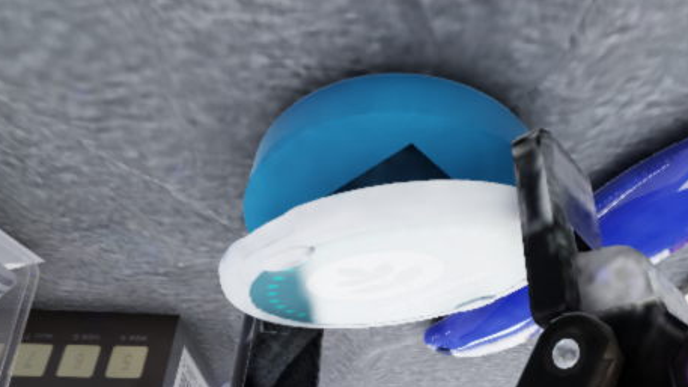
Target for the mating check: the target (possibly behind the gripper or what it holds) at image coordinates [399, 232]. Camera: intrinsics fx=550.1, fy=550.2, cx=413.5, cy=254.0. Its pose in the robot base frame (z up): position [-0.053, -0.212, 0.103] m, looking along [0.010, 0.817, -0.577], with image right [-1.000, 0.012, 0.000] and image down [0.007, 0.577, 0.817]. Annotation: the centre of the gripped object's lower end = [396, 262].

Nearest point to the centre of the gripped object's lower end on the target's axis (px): [398, 276]

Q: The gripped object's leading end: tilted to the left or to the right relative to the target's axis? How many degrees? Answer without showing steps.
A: 9 degrees left

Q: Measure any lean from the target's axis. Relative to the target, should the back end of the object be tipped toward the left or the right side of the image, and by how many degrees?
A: Toward the left side, 9 degrees

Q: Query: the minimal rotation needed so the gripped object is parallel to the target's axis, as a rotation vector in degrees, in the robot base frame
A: [14, 9, 0]
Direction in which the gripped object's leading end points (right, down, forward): [-0.15, -0.92, 0.36]

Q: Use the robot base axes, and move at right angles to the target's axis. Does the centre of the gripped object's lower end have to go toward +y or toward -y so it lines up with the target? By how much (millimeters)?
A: 6.1 mm +y

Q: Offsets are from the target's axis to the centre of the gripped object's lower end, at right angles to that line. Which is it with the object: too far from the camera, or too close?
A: Too close to the camera, 6.1 mm.

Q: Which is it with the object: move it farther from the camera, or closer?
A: Move it farther from the camera, 6.1 mm.

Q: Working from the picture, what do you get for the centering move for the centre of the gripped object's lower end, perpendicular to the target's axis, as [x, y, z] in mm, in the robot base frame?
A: [-0.3, 6.1, 0.0]
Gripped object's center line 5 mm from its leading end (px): [399, 283]
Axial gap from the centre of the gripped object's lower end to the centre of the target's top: 13.6 mm

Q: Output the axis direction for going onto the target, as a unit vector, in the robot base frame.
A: [0.00, 0.00, -1.00]

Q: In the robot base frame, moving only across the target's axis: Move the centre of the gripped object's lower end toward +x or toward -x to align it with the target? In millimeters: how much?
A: 0.3 mm -x

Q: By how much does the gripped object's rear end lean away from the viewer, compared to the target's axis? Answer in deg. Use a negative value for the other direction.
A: 14

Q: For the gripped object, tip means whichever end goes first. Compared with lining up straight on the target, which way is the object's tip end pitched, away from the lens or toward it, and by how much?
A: Toward the lens, 14°
